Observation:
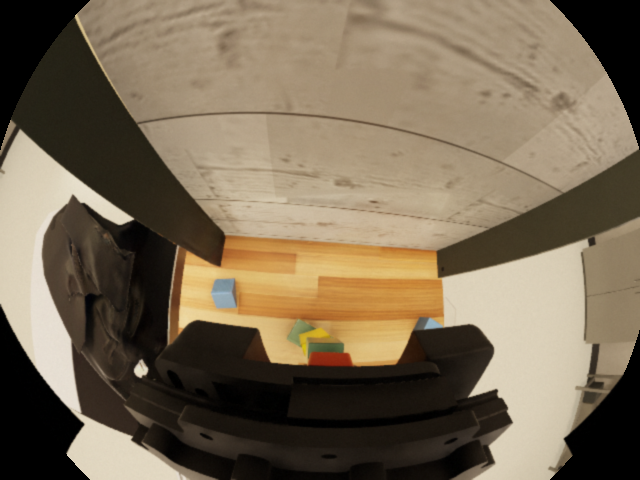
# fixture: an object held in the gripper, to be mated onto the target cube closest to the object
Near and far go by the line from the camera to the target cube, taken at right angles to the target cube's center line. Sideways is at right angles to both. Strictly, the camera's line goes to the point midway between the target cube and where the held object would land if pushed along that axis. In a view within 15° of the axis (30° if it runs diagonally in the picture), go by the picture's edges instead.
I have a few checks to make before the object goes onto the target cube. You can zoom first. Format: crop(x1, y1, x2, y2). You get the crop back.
crop(290, 290, 390, 390)
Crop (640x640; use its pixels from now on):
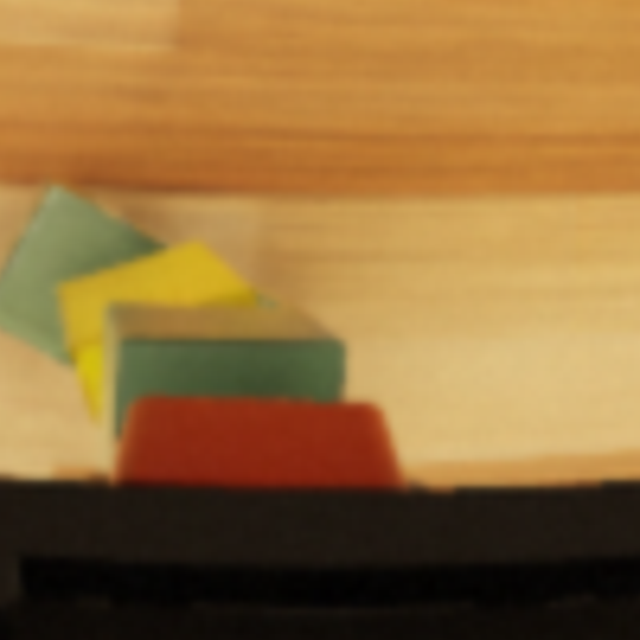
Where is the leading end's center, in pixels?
(252, 513)
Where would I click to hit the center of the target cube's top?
(229, 449)
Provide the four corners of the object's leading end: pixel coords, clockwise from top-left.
(127, 391), (388, 399), (373, 623), (120, 616)
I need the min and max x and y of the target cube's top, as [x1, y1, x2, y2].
[107, 336, 350, 553]
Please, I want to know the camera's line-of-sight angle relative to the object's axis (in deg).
21.9°
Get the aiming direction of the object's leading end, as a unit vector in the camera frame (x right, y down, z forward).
[0.04, 0.18, 0.98]
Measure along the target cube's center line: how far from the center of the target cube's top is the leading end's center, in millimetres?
Unclear from this far: roughly 15 to 35 mm. A closer look would settle it.
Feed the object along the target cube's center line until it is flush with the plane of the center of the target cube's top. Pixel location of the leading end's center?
(230, 472)
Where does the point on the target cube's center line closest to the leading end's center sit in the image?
(251, 488)
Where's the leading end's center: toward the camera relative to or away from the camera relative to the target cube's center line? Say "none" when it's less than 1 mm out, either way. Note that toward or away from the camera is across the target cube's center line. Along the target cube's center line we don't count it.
away
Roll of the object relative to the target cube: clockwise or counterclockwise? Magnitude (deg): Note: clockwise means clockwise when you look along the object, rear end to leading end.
counterclockwise, 0.9°
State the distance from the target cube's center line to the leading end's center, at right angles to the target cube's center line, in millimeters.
3 mm
